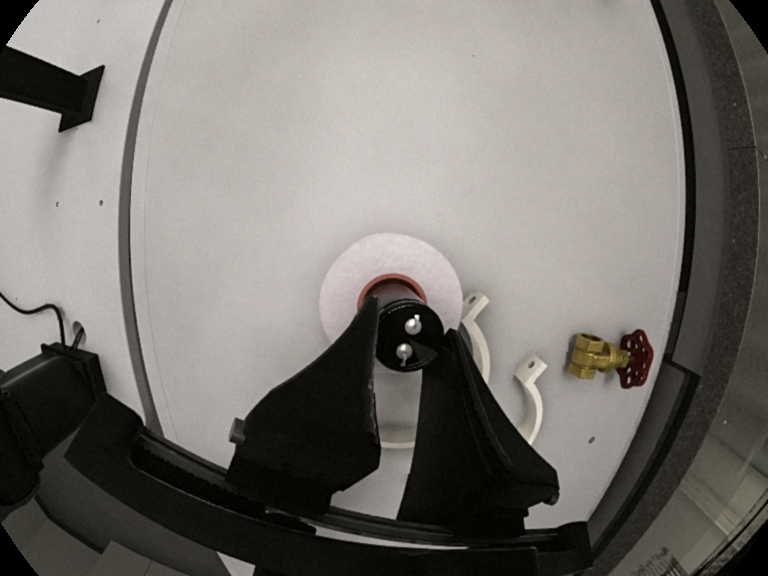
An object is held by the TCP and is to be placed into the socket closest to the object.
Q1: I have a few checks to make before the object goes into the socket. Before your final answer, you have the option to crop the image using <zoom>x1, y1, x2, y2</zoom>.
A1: <zoom>330, 230, 460, 360</zoom>
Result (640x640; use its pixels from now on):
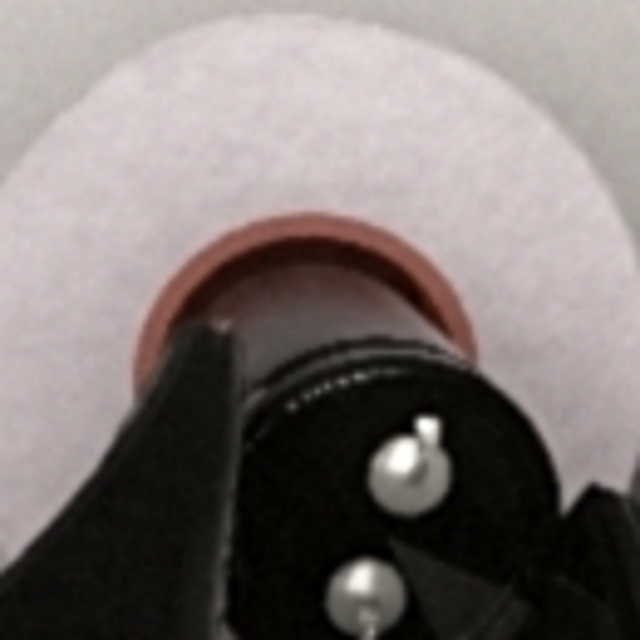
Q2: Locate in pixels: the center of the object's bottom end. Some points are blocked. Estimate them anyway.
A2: (305, 396)
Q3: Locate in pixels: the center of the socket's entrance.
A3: (307, 386)
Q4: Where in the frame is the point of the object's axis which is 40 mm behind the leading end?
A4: (378, 522)
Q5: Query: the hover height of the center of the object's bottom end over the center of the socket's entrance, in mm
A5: 4 mm
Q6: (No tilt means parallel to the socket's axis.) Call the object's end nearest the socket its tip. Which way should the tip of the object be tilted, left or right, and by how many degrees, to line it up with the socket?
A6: Right, 4 degrees
